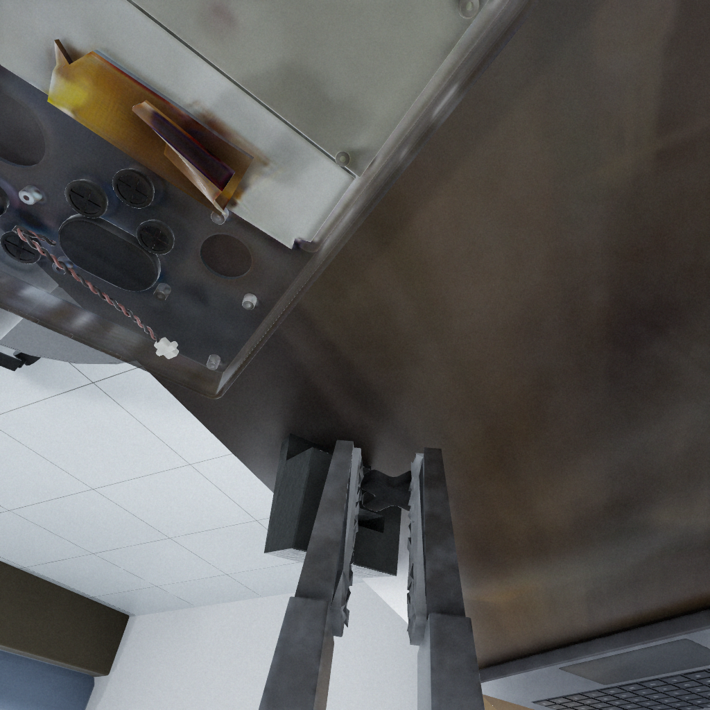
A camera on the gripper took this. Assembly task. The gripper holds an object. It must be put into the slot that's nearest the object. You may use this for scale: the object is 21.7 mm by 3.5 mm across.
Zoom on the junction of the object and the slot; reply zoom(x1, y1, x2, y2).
zoom(270, 420, 450, 600)
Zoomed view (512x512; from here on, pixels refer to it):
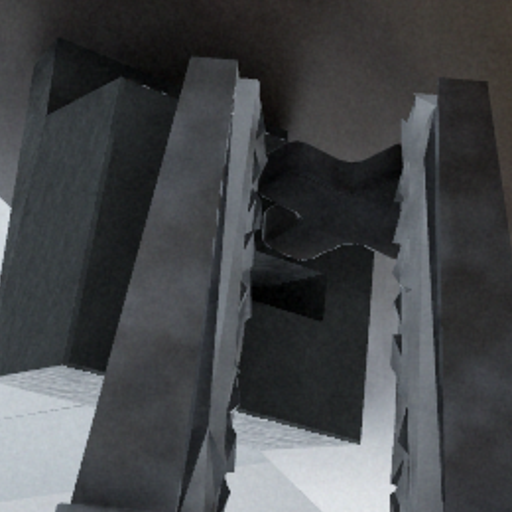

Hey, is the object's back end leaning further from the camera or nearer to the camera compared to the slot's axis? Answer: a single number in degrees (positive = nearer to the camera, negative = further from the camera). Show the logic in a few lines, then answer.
If it were straight, the object would be seen about 37° from end-on
It's seen about 48° from end-on
Its back end leans 48 - 37 = 11° further from the camera, so its leading end points nearer to the camera
Answer: -11

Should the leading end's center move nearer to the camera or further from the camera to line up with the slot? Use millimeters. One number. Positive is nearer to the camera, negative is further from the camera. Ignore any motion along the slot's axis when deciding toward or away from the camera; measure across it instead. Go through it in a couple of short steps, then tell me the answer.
Leading end at (280, 238), slot at (242, 271)
Gap along the axis ≈ 9.3 mm
Pushed straight in, it lands at (231, 251)
Its miss has a component of 6.2 px nearer to the camera
Scale that way ≈ 7.35 px/mm
Offset = 6.2 / 7.35 = 0.8 mm
Answer: -0.8

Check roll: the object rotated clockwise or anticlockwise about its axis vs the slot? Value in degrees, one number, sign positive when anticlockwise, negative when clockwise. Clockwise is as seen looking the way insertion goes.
-3

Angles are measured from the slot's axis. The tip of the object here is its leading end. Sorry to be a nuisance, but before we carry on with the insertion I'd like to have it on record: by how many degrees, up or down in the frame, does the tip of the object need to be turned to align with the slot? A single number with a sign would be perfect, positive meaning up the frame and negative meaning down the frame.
+7°

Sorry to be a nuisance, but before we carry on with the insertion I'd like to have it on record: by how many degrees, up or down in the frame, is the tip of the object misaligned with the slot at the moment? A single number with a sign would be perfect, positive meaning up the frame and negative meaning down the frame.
-7°

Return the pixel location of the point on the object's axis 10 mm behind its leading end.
(346, 206)

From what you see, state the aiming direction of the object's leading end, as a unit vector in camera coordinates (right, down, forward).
[-0.66, 0.51, 0.55]

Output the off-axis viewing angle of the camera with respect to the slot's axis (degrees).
35

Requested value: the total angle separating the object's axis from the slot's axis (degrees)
13
